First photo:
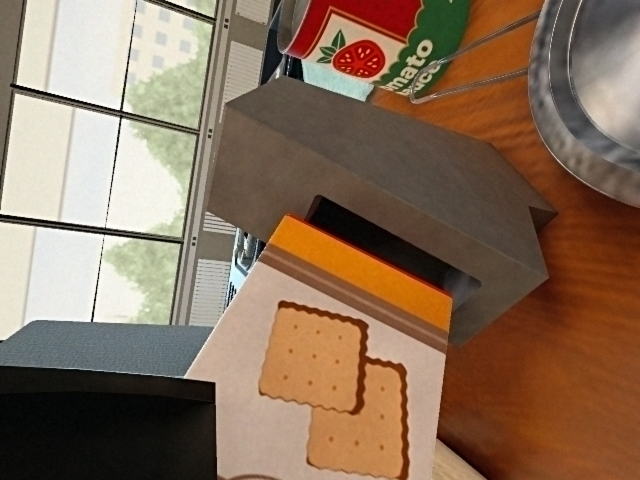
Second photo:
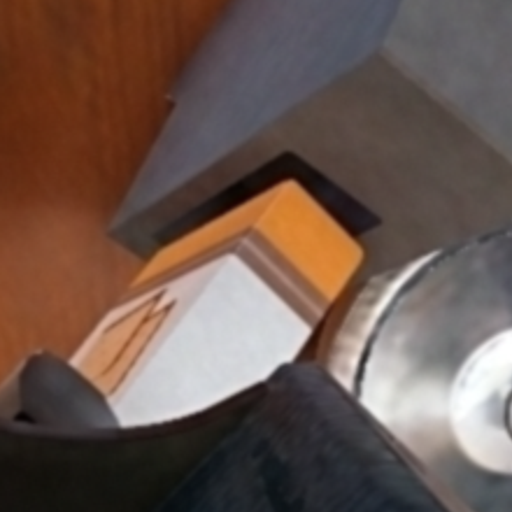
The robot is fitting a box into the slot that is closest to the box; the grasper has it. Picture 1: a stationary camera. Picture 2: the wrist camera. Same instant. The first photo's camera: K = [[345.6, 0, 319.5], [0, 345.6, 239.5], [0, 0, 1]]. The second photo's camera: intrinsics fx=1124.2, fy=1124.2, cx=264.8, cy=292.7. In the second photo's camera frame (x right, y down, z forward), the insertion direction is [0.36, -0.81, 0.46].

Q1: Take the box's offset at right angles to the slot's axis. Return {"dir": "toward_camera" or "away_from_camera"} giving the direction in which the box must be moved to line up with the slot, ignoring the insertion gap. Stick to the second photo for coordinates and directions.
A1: {"dir": "away_from_camera"}

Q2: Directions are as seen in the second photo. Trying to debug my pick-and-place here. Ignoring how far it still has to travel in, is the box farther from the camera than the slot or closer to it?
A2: Closer

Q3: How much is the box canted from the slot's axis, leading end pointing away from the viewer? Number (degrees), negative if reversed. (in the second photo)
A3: 1
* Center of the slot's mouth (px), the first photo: (381, 262)
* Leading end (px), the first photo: (358, 269)
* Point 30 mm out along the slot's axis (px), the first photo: (357, 345)
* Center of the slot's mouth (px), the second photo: (257, 230)
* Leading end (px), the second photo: (256, 248)
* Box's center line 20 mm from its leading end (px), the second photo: (192, 332)
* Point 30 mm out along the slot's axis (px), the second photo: (191, 371)
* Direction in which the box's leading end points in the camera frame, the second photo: [0.52, -0.71, 0.48]
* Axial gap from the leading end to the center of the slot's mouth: 6.5 mm
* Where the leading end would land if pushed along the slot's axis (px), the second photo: (269, 219)
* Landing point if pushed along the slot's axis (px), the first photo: (363, 255)

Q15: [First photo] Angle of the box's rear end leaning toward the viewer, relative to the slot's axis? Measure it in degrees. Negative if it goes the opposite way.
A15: -11

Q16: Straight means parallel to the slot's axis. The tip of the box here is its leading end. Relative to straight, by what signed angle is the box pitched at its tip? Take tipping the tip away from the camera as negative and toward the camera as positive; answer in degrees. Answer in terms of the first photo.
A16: +11°
